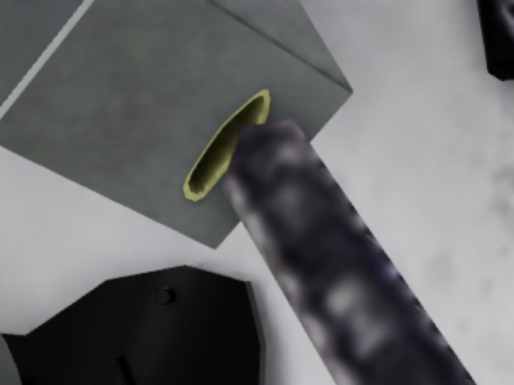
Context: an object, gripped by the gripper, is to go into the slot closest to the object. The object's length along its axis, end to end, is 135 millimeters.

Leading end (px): (240, 133)
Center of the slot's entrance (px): (227, 144)
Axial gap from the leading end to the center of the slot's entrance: 3.9 mm
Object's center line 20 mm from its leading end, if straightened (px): (304, 253)
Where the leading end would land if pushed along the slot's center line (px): (229, 111)
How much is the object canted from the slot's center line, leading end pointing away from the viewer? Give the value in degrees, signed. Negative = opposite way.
-10
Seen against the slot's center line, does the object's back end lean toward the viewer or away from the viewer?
Away
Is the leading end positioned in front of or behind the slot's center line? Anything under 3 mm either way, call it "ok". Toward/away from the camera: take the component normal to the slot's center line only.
In front
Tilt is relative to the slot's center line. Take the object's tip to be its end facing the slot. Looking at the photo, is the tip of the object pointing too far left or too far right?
It's pointing too far left.
